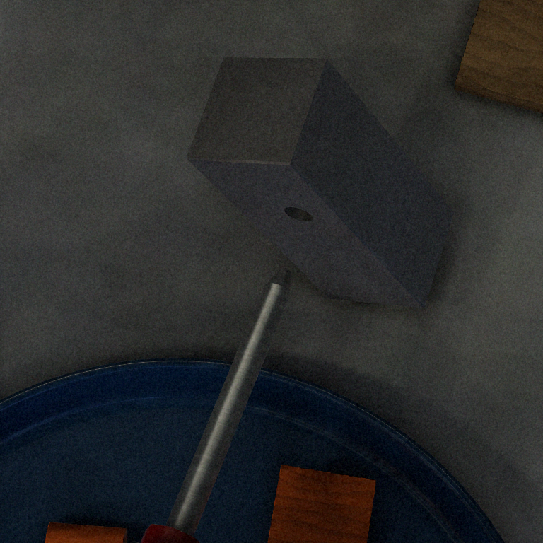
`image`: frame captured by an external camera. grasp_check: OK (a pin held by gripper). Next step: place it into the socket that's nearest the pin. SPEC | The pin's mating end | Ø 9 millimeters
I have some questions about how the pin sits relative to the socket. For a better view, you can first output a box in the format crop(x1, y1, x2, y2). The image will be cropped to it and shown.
crop(170, 190, 380, 400)
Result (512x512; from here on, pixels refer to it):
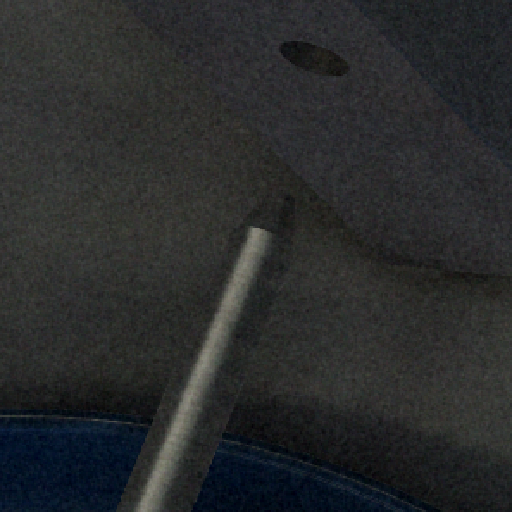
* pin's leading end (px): [282, 195]
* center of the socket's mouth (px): [314, 58]
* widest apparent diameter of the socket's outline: 73 px
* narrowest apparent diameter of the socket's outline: 27 px
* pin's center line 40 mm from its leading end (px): [176, 454]
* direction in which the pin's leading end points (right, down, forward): [0.34, -0.83, 0.44]
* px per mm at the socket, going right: 7.4
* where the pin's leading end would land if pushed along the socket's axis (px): [328, 60]
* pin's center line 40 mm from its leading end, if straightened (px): [188, 470]
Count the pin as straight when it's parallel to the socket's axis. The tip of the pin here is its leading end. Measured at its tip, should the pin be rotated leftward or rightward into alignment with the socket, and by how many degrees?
Leftward, 3°
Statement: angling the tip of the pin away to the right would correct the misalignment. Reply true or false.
false
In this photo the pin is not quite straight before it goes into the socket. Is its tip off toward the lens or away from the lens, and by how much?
Away from the lens, 6°
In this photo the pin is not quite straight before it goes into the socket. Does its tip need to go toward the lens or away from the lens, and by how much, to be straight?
Toward the lens, 6°
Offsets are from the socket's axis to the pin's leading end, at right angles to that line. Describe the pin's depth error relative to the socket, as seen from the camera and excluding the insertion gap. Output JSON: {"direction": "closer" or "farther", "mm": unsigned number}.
{"direction": "closer", "mm": 1.0}
